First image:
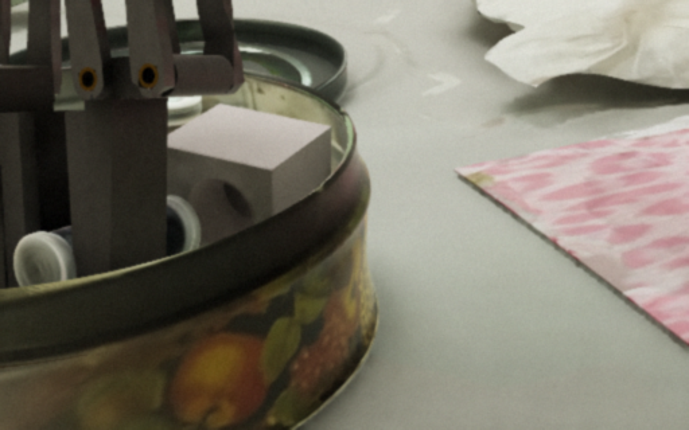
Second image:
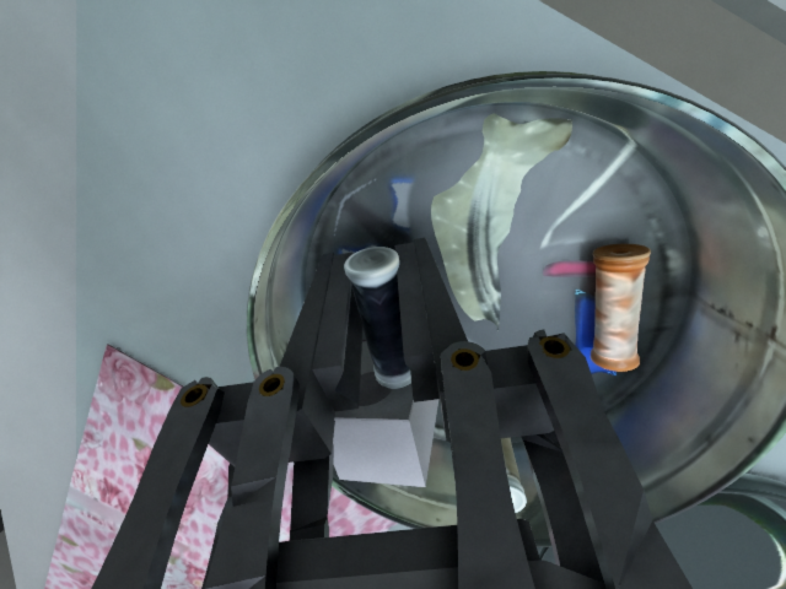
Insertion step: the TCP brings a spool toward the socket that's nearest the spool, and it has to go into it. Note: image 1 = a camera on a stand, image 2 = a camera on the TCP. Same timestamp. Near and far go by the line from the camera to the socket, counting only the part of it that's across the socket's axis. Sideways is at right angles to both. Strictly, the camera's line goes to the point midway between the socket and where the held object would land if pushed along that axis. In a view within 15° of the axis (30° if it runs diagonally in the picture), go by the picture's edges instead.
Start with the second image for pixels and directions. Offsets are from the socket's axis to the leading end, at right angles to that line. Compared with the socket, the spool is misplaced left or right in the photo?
Right

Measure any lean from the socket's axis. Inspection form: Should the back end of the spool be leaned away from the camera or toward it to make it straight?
The back end should be leaned 12° away from the camera.
